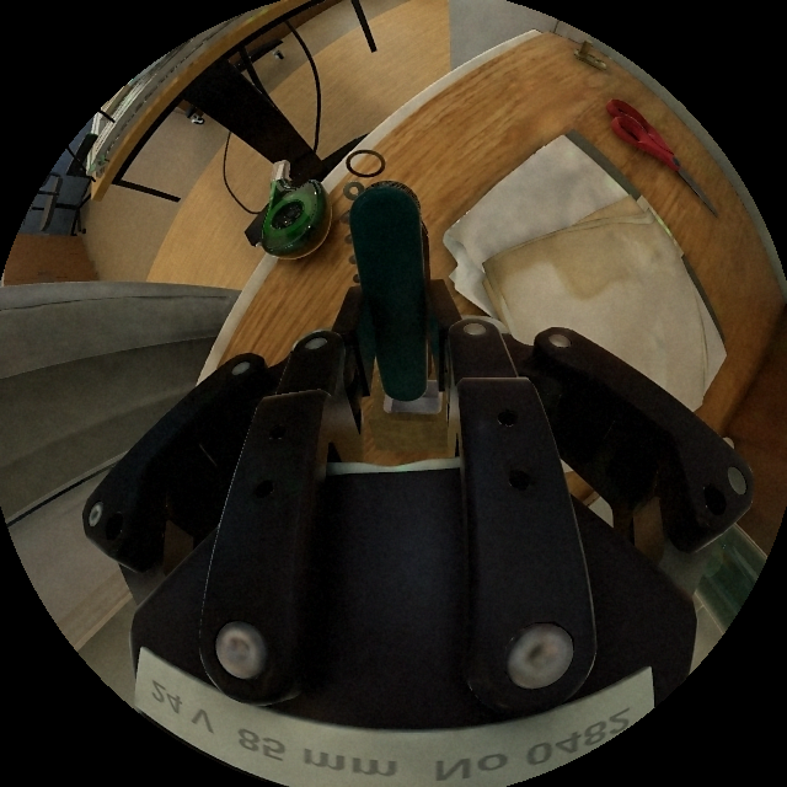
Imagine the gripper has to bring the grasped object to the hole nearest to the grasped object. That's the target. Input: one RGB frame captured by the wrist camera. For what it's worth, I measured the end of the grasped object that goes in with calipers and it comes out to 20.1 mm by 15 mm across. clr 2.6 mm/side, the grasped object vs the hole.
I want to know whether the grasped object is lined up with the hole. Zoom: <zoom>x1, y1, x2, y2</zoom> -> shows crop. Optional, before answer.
<zoom>260, 260, 490, 490</zoom>
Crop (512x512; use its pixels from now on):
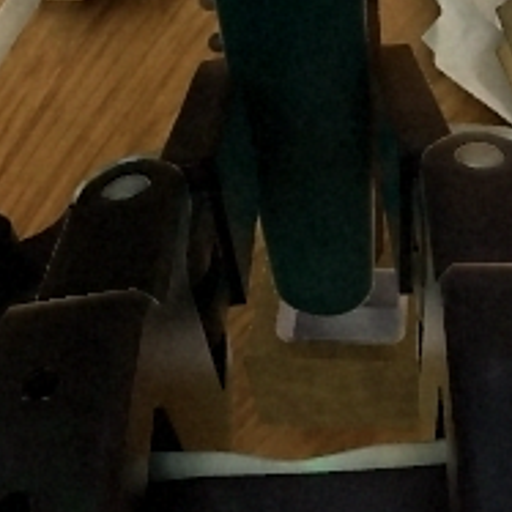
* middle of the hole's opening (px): [343, 303]
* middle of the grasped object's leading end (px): [328, 293]
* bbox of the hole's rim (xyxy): [278, 270, 402, 341]
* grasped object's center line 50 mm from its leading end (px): [302, 91]
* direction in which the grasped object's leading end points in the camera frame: [0.11, 0.62, 0.77]
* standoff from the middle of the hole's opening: 4 mm
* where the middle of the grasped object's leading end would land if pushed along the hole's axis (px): [329, 306]
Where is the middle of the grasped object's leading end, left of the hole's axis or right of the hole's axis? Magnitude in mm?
left, 3 mm
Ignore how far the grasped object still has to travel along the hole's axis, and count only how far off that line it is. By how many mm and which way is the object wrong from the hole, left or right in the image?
3 mm left
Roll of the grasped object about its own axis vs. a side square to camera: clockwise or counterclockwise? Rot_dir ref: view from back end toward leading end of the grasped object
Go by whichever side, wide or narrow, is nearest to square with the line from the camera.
clockwise
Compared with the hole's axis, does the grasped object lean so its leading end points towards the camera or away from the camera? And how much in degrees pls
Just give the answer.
away, 4.3°
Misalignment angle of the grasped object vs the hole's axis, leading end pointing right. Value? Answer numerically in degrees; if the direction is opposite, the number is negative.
0.6
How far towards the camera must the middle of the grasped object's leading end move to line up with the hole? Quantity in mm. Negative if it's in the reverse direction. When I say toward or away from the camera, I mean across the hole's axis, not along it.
0
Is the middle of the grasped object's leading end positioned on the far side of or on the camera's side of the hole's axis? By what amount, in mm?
0 mm
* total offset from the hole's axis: 3 mm
